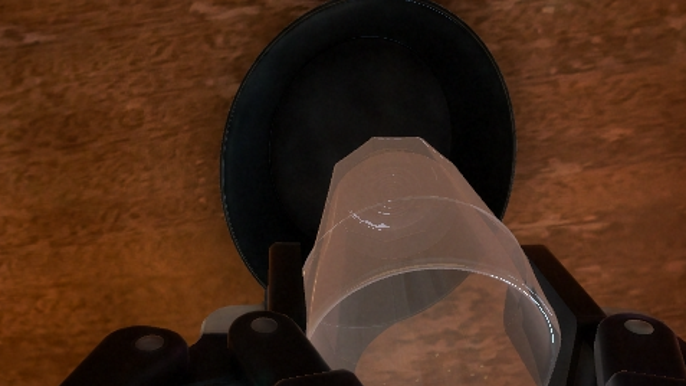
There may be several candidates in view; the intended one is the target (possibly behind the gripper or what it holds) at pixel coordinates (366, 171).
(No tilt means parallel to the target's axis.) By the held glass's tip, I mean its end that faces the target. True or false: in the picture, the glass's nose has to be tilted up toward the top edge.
False

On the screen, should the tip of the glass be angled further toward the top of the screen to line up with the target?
No

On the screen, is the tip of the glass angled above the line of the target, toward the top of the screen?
Yes

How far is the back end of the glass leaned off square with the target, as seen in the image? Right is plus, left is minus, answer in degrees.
4°

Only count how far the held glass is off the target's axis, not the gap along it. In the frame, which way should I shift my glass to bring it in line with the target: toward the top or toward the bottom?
top

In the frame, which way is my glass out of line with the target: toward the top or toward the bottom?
bottom

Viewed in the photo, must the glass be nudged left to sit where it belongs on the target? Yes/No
Yes
